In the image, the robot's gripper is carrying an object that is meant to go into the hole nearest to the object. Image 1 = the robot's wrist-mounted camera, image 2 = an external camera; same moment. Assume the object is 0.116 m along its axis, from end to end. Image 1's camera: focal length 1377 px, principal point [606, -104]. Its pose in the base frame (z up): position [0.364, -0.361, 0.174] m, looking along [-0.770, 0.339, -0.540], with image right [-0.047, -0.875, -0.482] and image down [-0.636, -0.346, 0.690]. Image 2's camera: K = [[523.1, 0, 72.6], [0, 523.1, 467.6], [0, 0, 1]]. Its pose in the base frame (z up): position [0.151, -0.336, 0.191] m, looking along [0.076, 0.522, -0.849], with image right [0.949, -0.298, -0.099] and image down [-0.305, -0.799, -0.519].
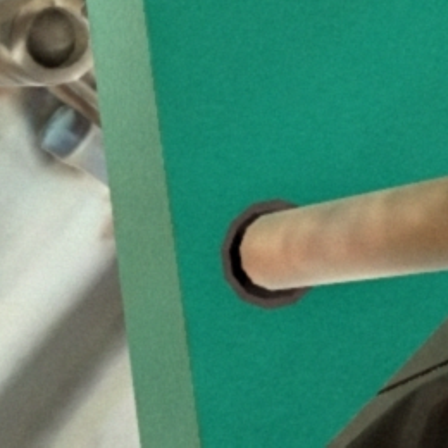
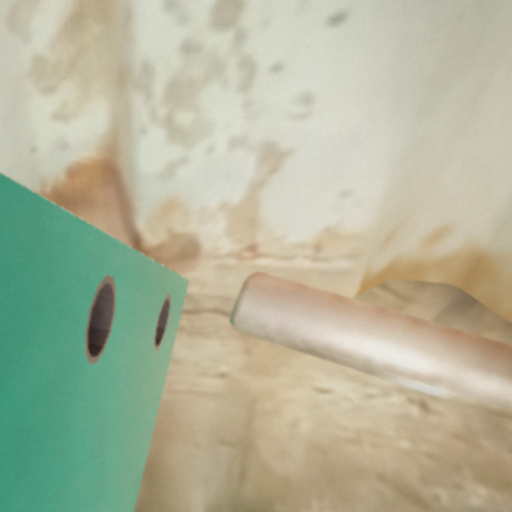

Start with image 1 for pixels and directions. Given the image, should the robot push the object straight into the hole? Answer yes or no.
No. Swing the object's back end 7° toward the camera, pivoting on its leading end. Move the object 8 mm away from the camera. Then slide it straight in.
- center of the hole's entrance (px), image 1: [273, 253]
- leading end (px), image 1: [271, 251]
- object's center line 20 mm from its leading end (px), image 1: [341, 240]
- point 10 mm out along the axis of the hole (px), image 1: [296, 249]
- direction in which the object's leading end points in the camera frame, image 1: [-0.61, 0.26, 0.74]
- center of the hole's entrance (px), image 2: [101, 320]
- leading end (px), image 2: [238, 299]
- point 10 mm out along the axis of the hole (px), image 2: [153, 331]
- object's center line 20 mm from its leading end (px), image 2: [360, 336]
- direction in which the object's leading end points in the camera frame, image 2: [-0.89, -0.38, 0.25]
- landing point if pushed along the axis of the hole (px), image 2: [110, 275]
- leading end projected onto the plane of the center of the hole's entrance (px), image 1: [221, 261]

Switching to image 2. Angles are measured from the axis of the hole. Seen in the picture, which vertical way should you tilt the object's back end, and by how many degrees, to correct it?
Up, 7°

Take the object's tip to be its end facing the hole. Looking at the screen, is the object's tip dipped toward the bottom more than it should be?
No
